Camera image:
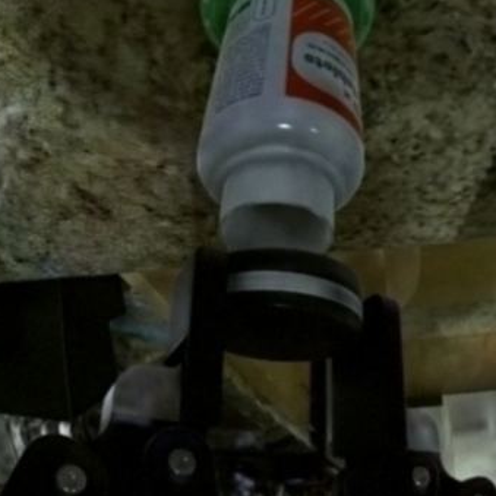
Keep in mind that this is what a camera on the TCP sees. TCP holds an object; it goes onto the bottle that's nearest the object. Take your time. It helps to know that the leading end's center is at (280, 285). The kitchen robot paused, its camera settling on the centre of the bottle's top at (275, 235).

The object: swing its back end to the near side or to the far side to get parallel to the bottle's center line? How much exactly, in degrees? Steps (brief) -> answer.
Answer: If it were straight, the object would be seen about 62° from end-on
It's seen about 66° from end-on
Its back end leans 66 - 62 = 4° to the far side, so its leading end points to the near side
Answer: near side, 4°
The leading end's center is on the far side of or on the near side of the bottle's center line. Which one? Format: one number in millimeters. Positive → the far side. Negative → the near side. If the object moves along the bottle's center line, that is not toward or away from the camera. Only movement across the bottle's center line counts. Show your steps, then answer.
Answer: Leading end at (280, 285), bottle at (275, 235)
Gap along the axis ≈ 17.1 mm
Pushed straight on, it lands at (283, 227)
Its miss has a component of 8.4 px to the near side
Scale that way ≈ 2.08 px/mm
Offset = 8.4 / 2.08 = 4.0 mm
Answer: -4.0
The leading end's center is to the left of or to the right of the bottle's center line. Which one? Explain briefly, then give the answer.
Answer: Leading end at (280, 285), bottle at (275, 235)
Gap along the axis ≈ 17.1 mm
Pushed straight on, it lands at (283, 227)
Its miss has a component of 7.5 px right
Scale that way ≈ 3.73 px/mm
Offset = 7.5 / 3.73 = 2.0 mm
Answer: right
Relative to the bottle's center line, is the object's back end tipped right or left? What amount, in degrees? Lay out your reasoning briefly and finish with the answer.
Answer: Leading end at (280, 285)
10 mm back along its center line: (278, 323)
If it were straight, that would be at (279, 322)
The difference has a component of 1.1 px left
At about 4.2 px/mm, that's 1.1 / 4.2 = 0.3 mm
Its back end leans asin(0.3 / 10) = 2° that way, so its leading end points right
Answer: left, 2°
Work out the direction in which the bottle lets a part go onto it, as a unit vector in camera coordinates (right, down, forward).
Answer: [0.01, -0.84, 0.54]
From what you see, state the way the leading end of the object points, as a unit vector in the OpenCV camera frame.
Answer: [0.04, -0.87, 0.48]
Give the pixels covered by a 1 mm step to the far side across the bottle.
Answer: 2.0
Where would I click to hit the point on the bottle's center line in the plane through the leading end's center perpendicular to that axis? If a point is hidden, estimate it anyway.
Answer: (272, 292)
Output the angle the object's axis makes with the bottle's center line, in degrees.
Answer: 4°
